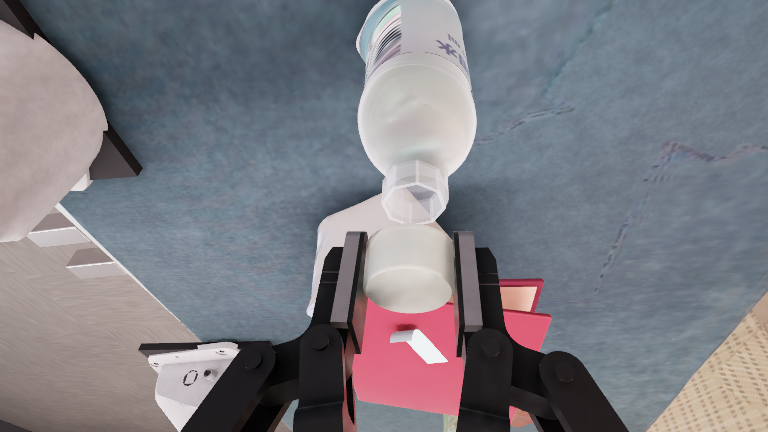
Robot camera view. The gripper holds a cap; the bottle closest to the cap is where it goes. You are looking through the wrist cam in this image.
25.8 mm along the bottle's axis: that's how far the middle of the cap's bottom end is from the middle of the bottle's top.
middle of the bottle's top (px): (413, 205)
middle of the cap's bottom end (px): (409, 251)
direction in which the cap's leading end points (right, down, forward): [0.06, -0.76, 0.65]
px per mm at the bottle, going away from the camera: 1.7
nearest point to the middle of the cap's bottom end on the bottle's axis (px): (413, 256)
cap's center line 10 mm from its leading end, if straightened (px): (409, 274)
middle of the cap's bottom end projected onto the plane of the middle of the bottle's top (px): (410, 199)
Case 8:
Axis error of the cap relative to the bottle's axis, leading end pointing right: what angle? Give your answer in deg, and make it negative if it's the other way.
1
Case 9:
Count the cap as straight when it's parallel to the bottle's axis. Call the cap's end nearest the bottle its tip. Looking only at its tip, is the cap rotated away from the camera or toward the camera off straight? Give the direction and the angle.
Toward the camera, 2°
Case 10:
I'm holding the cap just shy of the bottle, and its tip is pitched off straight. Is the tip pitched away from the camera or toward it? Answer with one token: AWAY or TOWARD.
TOWARD
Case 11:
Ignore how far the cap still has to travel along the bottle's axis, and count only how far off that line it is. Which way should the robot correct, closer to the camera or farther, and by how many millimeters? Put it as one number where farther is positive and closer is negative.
+3.3 mm
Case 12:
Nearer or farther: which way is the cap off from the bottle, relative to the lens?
Nearer
